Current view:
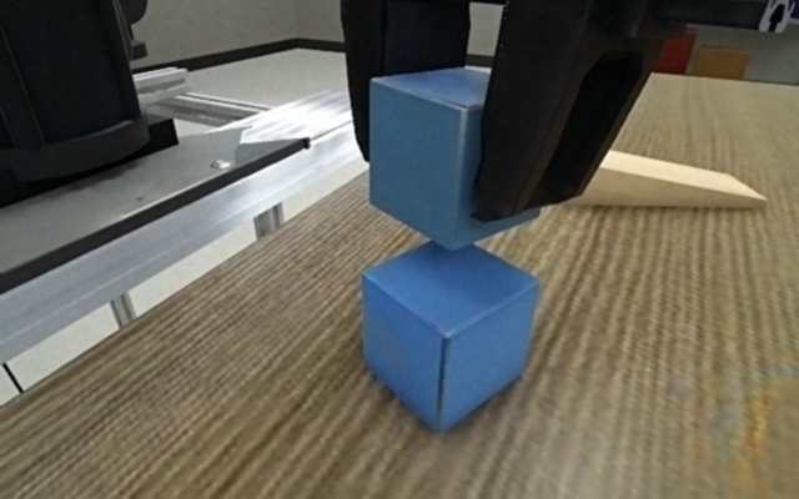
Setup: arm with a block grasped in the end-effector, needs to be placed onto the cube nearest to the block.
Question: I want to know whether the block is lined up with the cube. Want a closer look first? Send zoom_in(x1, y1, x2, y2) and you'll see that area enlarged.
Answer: zoom_in(260, 20, 690, 450)
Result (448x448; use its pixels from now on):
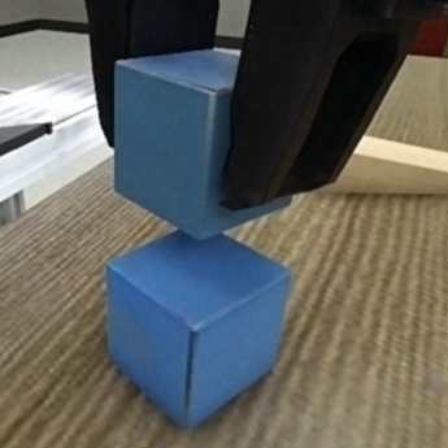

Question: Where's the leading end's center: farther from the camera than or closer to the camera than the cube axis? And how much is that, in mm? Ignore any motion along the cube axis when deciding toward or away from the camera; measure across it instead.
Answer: 14 mm farther

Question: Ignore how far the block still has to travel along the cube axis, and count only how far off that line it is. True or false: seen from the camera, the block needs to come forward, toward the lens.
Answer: True
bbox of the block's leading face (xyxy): [111, 164, 292, 244]
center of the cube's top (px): [196, 265]
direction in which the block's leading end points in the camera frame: [-0.04, 0.86, 0.50]
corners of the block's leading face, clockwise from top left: [111, 191], [200, 164], [292, 205], [202, 244]
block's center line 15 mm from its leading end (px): [207, 135]

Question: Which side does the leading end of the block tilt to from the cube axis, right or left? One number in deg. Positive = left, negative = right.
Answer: 1
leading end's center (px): [201, 198]
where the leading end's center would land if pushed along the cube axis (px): [198, 232]

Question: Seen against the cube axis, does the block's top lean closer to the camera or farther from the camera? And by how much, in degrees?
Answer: 1° farther
